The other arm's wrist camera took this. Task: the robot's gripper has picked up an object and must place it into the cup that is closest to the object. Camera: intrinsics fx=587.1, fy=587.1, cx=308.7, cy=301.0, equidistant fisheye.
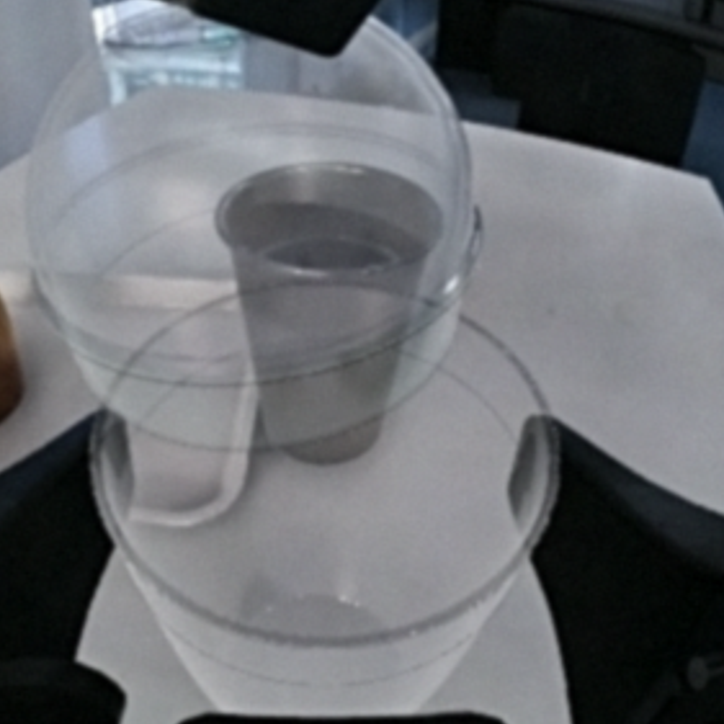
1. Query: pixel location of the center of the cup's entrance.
(326, 418)
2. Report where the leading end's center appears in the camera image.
(262, 295)
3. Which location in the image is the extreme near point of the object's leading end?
(257, 452)
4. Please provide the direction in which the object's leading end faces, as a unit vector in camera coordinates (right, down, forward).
[0.06, 0.78, 0.62]
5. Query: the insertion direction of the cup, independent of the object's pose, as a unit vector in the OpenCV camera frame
[0.00, 0.79, 0.61]
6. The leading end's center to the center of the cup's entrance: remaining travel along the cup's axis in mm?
6.7 mm
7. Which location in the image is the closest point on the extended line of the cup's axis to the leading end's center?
(327, 393)
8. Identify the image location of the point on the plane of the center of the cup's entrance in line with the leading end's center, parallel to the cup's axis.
(264, 319)
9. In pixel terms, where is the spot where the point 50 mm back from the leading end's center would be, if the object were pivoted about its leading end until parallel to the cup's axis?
(252, 56)
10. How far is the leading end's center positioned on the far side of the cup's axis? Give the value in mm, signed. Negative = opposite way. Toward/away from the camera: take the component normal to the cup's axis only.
28.6
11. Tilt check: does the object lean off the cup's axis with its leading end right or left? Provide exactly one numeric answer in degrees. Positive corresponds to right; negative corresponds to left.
4
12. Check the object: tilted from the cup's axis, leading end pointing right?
Yes
